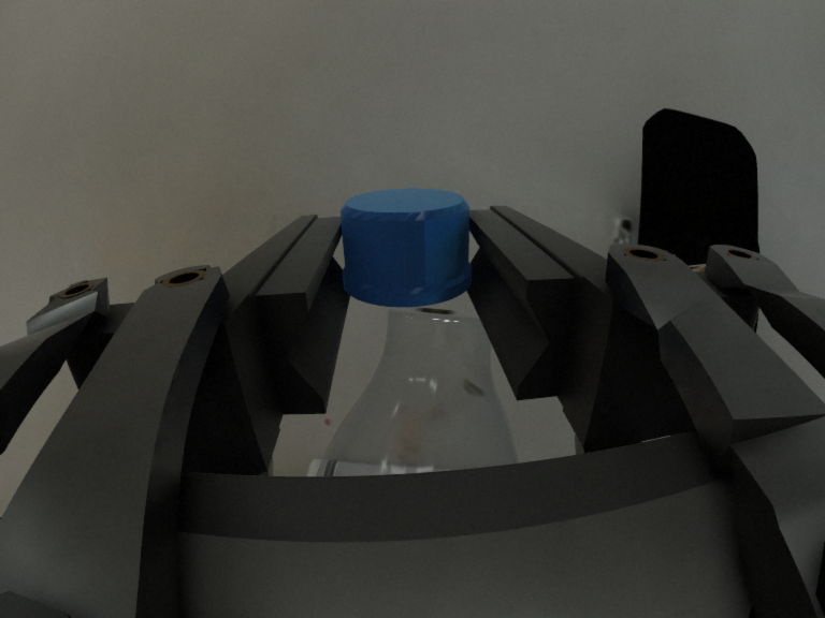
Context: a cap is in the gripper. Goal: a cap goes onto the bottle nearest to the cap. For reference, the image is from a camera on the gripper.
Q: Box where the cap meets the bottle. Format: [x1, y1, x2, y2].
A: [260, 110, 530, 380]
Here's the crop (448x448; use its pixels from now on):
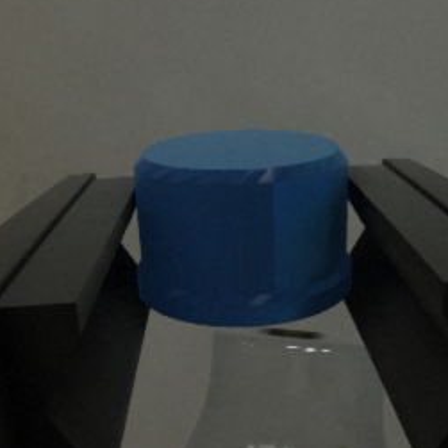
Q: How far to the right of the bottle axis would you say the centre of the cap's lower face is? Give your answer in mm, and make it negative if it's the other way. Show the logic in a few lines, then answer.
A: Lower end at (245, 280), bottle at (301, 337)
Gap along the axis ≈ 7.5 mm
Pushed straight on, it lands at (240, 328)
Its miss has a component of 60.9 px to the left
Scale that way ≈ 6.68 px/mm
Offset = 60.9 / 6.68 = 9.1 mm
So: -9.1
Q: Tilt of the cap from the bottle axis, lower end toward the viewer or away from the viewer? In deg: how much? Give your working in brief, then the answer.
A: If it were straight, the cap would be seen about 89° from end-on
It's seen about 67° from end-on
Its tail end leans 89 - 67 = 22° toward the viewer, so its lower end points away from the viewer
So: Away, 22 deg
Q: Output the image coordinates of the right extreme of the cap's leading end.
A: (351, 280)
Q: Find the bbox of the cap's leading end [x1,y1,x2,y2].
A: [138, 243, 351, 328]
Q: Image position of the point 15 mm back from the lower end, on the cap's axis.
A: (241, 185)
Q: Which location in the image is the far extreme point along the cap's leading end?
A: (248, 243)
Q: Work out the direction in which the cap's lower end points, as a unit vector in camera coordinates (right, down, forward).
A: [0.03, 0.89, 0.45]
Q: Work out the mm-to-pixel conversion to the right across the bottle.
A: 6.9
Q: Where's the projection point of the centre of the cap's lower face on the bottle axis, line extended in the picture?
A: (305, 286)
